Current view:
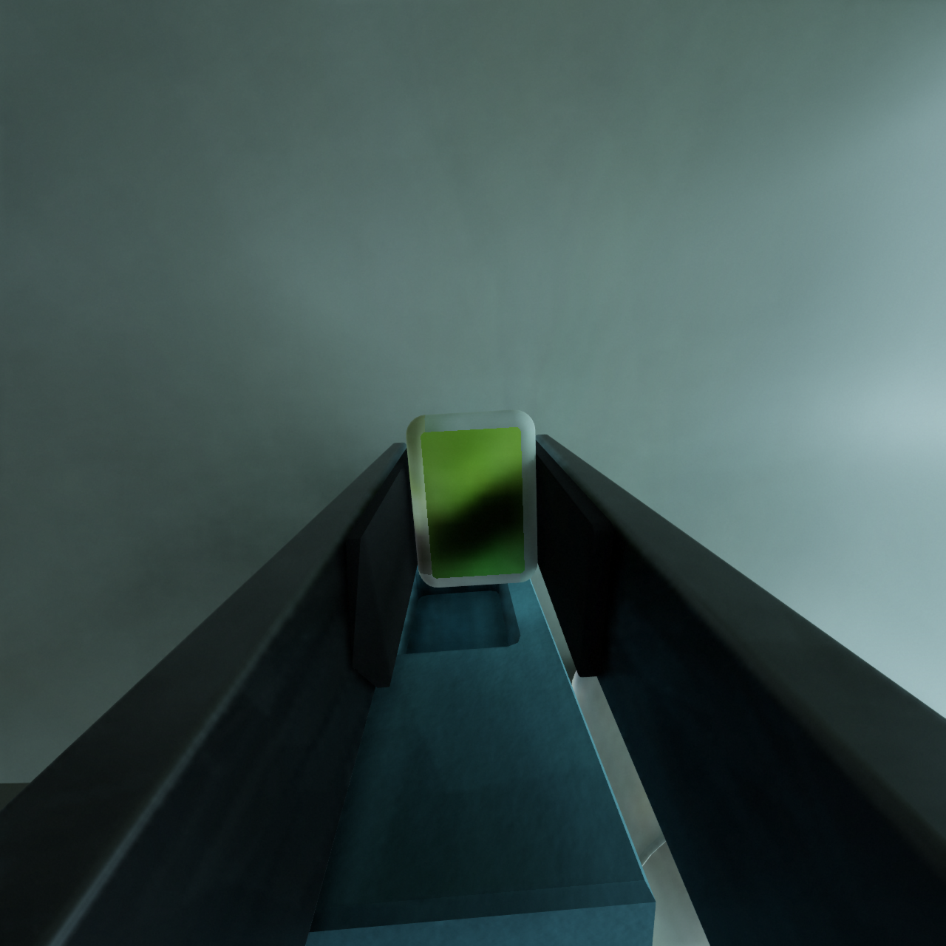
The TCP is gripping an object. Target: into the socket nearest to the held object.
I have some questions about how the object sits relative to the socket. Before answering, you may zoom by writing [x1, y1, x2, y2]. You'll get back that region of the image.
[240, 310, 680, 750]
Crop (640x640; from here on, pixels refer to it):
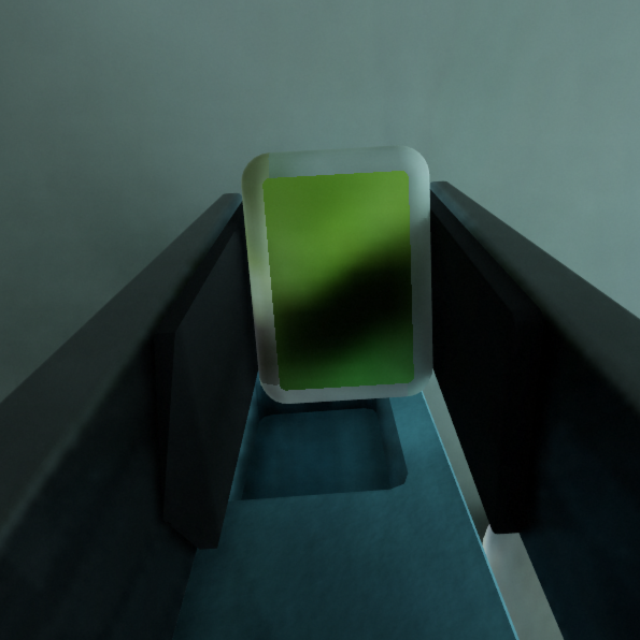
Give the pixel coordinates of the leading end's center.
(343, 338)
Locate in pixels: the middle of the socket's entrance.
(308, 389)
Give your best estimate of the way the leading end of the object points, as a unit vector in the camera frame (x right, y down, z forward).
[0.06, 0.98, 0.18]
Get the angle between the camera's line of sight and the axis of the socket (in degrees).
60
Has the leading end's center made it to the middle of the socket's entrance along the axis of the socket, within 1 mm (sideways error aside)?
No
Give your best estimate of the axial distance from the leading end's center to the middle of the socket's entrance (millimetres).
9.8
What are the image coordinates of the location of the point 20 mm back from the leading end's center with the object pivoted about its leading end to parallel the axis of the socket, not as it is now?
(338, 255)
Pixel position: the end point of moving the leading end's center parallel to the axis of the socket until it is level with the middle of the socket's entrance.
(345, 376)
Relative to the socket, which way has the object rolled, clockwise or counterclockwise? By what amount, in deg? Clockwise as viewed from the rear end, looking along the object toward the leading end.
0 degrees
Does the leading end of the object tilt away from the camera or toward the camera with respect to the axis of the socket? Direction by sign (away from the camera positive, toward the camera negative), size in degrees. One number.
-1
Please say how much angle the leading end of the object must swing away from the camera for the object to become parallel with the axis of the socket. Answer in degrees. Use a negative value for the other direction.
1
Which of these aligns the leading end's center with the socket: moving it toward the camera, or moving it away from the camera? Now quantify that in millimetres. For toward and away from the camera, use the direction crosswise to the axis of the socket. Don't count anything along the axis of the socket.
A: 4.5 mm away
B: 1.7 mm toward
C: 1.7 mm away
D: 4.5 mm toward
D
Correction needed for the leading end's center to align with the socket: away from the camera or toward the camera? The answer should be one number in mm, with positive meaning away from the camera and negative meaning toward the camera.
-4.5
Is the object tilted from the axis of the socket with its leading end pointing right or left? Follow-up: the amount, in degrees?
0 degrees
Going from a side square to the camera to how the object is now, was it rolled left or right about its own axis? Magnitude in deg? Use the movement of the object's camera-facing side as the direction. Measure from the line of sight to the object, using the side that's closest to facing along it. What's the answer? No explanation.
0 degrees
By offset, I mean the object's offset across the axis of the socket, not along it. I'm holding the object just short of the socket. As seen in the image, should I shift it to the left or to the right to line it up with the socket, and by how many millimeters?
To the left, 8.8 mm
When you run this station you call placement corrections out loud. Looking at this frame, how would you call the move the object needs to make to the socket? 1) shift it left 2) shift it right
1
